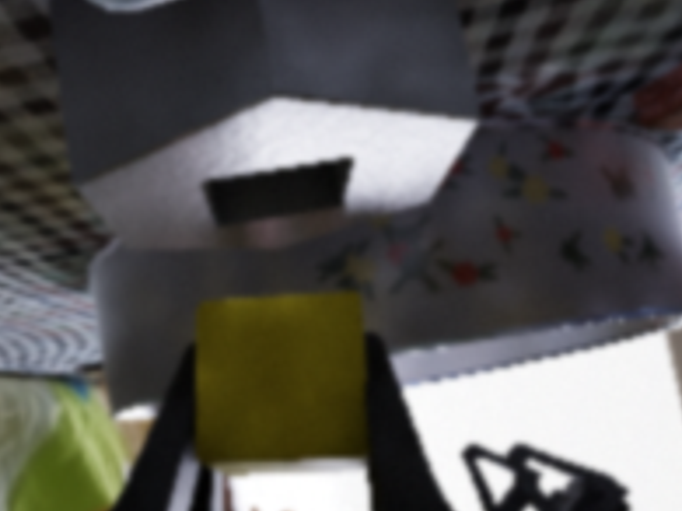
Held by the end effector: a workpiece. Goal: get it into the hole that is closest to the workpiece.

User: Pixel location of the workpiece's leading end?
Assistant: (285, 318)

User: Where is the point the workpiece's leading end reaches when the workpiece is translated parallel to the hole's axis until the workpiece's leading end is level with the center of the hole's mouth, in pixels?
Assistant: (259, 164)

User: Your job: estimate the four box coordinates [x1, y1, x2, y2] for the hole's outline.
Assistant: [199, 155, 355, 227]

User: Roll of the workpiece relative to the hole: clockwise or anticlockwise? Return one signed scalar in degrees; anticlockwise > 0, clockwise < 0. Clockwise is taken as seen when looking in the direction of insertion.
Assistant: 5

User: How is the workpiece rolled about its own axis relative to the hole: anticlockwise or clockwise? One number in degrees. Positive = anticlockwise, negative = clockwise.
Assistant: 5

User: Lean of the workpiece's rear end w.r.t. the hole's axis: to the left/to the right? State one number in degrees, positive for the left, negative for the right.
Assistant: 7

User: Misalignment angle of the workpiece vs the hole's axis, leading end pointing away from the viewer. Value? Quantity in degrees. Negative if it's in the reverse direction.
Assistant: 9

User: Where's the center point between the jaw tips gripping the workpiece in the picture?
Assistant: (286, 351)

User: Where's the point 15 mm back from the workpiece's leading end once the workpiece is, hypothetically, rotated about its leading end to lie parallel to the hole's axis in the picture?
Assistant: (298, 399)

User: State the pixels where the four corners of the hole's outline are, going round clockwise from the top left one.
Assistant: (199, 180), (355, 155), (342, 206), (215, 227)

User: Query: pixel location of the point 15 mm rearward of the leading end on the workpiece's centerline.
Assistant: (287, 399)

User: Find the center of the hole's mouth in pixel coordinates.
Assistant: (278, 195)

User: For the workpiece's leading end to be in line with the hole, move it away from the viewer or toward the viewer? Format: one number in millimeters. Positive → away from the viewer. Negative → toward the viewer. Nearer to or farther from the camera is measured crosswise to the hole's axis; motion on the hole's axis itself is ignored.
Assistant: 18.4

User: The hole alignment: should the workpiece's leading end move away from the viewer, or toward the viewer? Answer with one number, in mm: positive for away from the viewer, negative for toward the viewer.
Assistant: 18.4

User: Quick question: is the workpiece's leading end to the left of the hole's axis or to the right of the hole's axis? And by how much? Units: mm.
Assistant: 2.8 mm left

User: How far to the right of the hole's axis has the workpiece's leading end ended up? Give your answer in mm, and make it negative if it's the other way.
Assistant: -2.8

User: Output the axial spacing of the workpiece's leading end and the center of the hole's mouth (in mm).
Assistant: 29.6

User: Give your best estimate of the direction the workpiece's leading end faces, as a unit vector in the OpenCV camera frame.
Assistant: [-0.03, -0.96, 0.27]

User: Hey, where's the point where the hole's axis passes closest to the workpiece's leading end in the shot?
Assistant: (301, 329)

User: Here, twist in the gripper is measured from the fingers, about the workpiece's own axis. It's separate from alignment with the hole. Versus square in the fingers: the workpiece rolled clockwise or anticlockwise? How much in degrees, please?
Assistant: 0°
